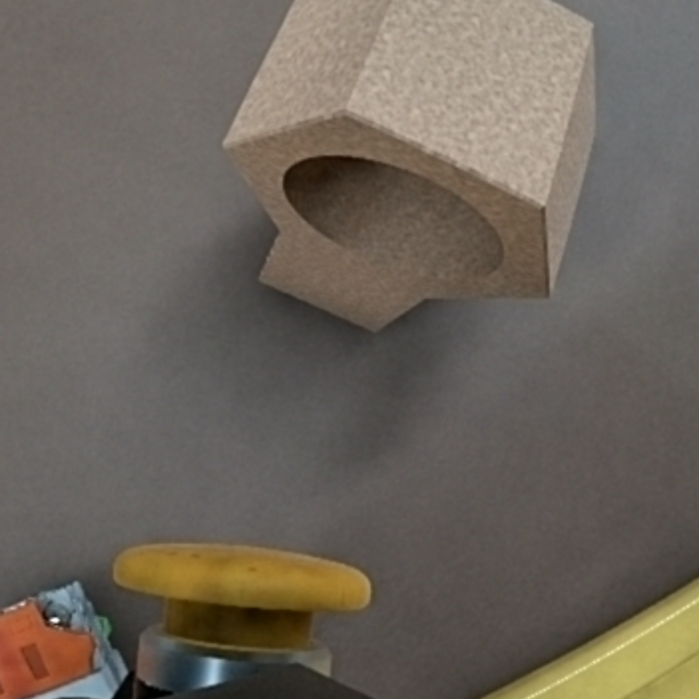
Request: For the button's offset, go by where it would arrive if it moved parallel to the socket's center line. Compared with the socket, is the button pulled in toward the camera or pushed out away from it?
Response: Pulled in
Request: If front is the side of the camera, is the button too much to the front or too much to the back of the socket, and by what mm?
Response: Too much to the front, 14 mm.
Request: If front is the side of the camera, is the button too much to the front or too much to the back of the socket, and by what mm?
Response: Too much to the front, 14 mm.
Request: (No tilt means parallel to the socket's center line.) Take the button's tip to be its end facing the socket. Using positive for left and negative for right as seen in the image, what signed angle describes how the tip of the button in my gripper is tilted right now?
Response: 17°
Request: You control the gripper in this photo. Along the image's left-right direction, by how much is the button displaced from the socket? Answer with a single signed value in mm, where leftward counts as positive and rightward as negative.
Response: +3 mm
